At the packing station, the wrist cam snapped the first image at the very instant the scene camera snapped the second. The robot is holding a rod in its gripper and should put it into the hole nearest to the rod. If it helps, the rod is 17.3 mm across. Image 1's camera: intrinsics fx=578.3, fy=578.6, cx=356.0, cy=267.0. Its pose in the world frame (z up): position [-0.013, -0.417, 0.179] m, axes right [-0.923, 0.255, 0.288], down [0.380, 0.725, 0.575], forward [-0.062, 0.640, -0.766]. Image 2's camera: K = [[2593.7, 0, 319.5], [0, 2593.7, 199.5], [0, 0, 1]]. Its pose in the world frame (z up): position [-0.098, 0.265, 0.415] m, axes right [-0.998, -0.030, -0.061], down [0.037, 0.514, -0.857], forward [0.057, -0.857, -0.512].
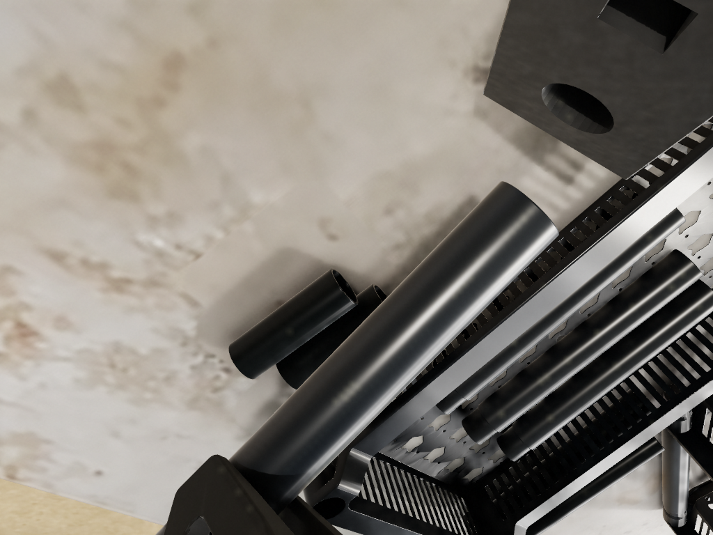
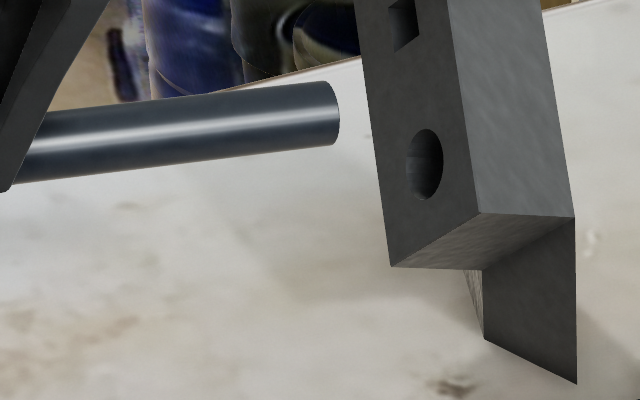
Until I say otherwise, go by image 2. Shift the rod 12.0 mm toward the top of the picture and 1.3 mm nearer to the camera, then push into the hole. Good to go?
No. That move goes the wrong way. Tilt the rod's rear end 10° toward the top of the picture and 7° nearer to the camera, pivoting on its leading end. Shift the rod 12.0 mm toward the bottom of the picture and 1.3 mm nearer to the camera. Then push it straight in.
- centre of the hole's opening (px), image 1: [576, 109]
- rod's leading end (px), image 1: [529, 207]
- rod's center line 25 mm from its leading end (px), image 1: [449, 288]
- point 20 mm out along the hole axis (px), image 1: [531, 176]
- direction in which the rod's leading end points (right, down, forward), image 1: [0.69, -0.72, -0.10]
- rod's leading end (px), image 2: [327, 112]
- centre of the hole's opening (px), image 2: [424, 164]
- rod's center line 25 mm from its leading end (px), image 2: [238, 123]
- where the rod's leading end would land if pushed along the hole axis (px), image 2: [424, 119]
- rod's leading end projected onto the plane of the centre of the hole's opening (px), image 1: [603, 96]
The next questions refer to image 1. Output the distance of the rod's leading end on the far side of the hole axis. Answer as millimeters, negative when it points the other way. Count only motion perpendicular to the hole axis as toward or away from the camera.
-11.5
